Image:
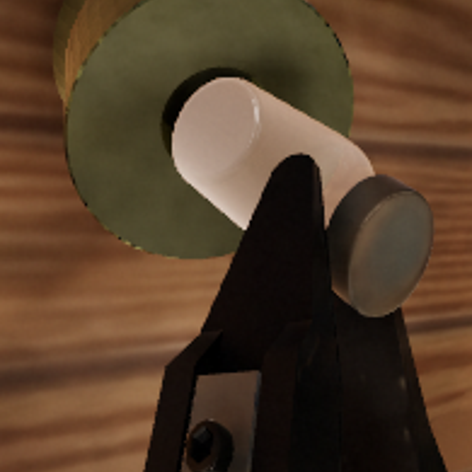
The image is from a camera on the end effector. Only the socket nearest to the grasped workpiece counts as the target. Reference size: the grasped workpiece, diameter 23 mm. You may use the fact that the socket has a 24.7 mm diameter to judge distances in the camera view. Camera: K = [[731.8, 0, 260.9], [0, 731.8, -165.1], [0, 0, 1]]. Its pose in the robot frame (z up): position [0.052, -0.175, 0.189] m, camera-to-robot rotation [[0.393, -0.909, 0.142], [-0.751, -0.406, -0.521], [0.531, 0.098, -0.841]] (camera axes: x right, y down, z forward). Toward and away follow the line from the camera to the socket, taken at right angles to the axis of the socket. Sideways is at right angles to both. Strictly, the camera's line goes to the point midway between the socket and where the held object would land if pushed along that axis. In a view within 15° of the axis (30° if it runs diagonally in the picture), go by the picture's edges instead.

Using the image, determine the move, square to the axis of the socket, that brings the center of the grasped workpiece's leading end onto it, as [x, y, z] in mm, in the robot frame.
[-0.6, -1.7, 0.4]
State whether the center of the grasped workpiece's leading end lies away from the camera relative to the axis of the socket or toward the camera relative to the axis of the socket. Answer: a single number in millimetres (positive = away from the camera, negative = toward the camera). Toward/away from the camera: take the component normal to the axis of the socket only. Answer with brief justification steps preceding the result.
Leading end at [216, 128], socket at [216, 120]
Gap along the axis ≈ 5.7 mm
Pushed straight in, it lands at [211, 116]
Its miss has a component of 7.0 px toward the camera
Scale that way ≈ 4.16 px/mm
Offset = 7.0 / 4.16 = 1.7 mm
Final answer: -1.7
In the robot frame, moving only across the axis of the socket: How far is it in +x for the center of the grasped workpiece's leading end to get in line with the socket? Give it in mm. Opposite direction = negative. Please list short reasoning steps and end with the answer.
Move right ≈ 0.7 mm, along [0.72, -0.64, 0.28]
Move away from the camera ≈ 1.7 mm, along [-0.68, -0.72, 0.11]
x: 0.7 × 0.72 + 1.7 × -0.68 = -0.7 mm
Final answer: -0.7
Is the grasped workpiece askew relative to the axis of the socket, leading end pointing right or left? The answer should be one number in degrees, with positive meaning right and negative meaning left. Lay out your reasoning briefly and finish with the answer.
Leading end at [216, 128]
50 mm back along its center line: [386, 248]
If it were straight, that would be at [281, 292]
The difference has a component of 117.4 px right
At about 6.6 px/mm, that's 117.4 / 6.6 = 17.8 mm
Its tail end leans asin(17.8 / 50) = 21° that way, so its leading end points left
Final answer: -21
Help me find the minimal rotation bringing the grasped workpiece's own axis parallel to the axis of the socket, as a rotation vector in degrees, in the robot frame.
[-19, -11, 1]
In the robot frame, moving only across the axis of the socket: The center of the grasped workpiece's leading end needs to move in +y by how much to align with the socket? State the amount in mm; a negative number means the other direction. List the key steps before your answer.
Move right ≈ 0.7 mm, along [0.72, -0.64, 0.28]
Move away from the camera ≈ 1.7 mm, along [-0.68, -0.72, 0.11]
y: 0.7 × -0.64 + 1.7 × -0.72 = -1.7 mm
Final answer: -1.7
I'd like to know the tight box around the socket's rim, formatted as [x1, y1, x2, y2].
[161, 67, 270, 174]
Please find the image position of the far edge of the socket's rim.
[235, 168]
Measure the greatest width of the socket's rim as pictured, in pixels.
115 px
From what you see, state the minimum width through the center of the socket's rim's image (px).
101 px
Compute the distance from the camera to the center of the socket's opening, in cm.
17.5 cm
